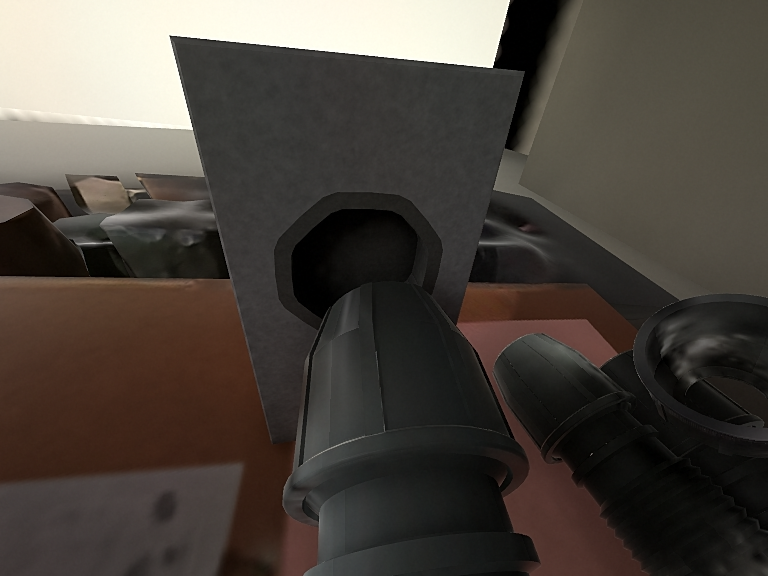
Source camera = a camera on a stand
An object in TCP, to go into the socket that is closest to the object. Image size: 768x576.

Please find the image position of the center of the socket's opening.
(362, 274)
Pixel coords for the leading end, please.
(383, 322)
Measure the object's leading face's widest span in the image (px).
114 px
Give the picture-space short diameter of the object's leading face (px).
78 px
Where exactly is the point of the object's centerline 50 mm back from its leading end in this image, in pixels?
(412, 523)
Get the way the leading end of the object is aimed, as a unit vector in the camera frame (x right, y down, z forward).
[-0.11, -0.65, 0.75]
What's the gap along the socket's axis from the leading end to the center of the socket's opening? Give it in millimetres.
9.5 mm
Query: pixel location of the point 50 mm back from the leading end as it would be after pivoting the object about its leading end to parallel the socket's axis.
(442, 509)
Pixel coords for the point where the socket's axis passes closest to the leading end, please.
(367, 292)
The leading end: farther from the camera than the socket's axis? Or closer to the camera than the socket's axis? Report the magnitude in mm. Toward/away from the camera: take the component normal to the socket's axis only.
farther, 12.7 mm
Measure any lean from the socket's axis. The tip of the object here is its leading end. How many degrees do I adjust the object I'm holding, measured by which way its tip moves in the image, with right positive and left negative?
-7°
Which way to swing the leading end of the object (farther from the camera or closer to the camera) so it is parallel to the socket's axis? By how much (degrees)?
farther, 4°
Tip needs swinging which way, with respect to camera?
Away from the camera.
